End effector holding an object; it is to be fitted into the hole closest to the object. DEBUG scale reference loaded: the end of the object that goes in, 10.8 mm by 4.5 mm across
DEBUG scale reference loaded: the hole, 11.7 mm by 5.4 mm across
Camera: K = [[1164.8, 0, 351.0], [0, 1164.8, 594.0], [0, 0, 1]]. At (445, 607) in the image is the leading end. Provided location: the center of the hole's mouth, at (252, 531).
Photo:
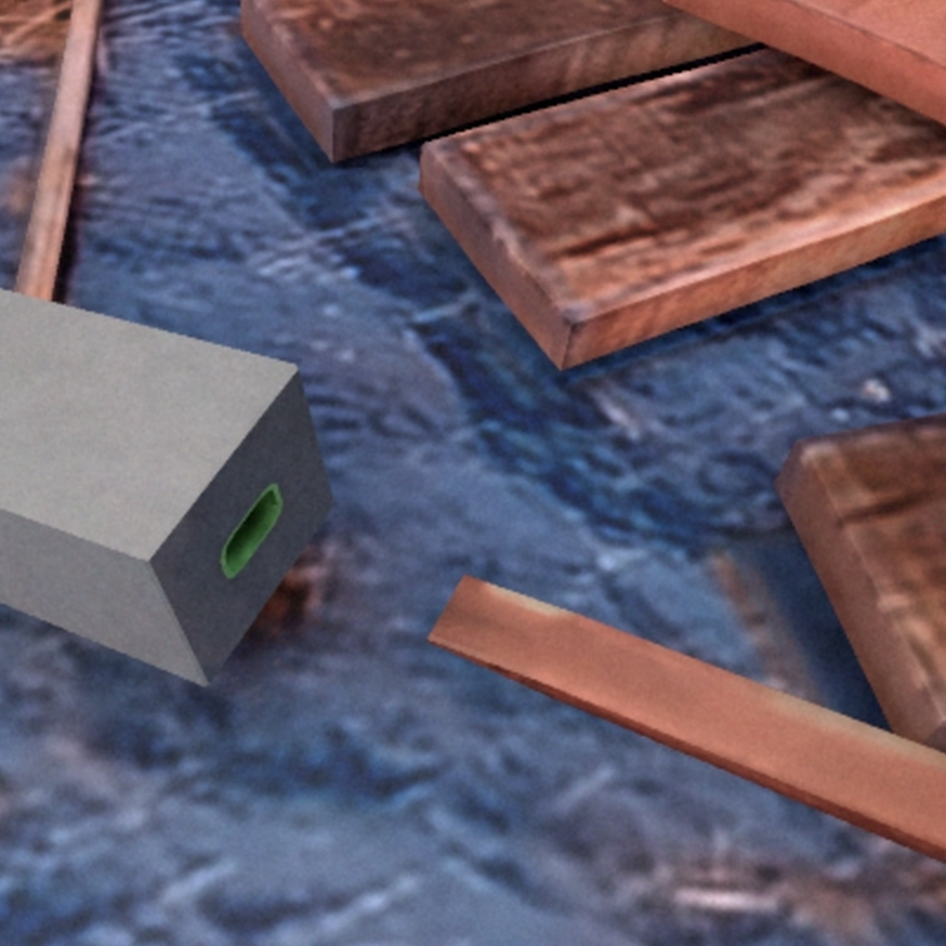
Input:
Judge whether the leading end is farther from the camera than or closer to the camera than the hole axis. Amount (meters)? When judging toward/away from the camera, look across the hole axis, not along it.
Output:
0.003 m farther
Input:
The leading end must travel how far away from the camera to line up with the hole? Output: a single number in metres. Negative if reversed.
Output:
-0.003
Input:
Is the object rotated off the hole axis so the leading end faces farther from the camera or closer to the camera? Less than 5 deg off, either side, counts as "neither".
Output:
Closer
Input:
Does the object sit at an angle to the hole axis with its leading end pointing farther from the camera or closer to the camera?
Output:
Closer
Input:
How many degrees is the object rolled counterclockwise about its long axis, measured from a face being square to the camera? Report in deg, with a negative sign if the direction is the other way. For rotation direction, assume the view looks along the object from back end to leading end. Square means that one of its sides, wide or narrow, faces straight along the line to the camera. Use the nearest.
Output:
-32
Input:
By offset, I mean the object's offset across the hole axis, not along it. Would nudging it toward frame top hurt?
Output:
No
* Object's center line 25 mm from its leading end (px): (647, 691)
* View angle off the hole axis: 60 deg
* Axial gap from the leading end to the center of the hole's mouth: 0.026 m
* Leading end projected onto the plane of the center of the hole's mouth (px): (261, 544)
